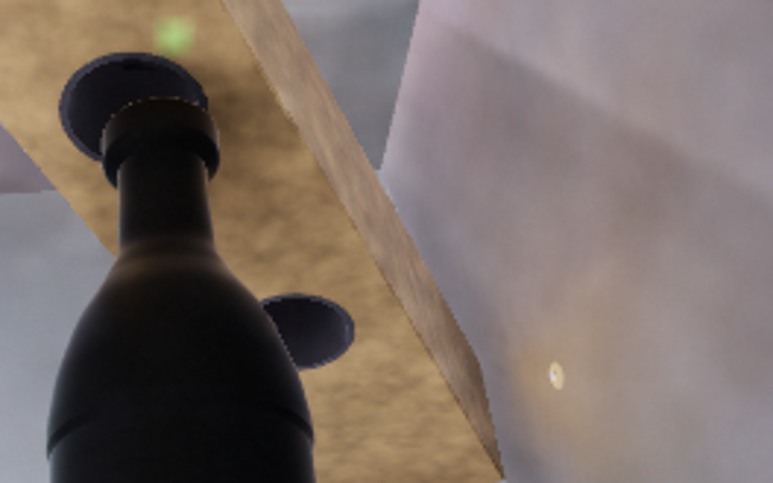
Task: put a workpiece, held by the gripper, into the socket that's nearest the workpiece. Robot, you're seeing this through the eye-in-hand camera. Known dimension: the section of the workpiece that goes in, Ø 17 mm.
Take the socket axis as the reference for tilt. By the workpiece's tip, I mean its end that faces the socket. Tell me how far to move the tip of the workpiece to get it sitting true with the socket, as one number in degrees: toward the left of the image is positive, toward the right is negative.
-5°
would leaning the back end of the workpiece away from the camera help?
no
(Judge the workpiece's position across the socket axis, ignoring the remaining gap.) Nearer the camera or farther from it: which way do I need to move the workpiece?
Farther from it.
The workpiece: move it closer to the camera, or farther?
Farther
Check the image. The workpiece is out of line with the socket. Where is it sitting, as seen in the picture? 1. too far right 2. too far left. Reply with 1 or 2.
1
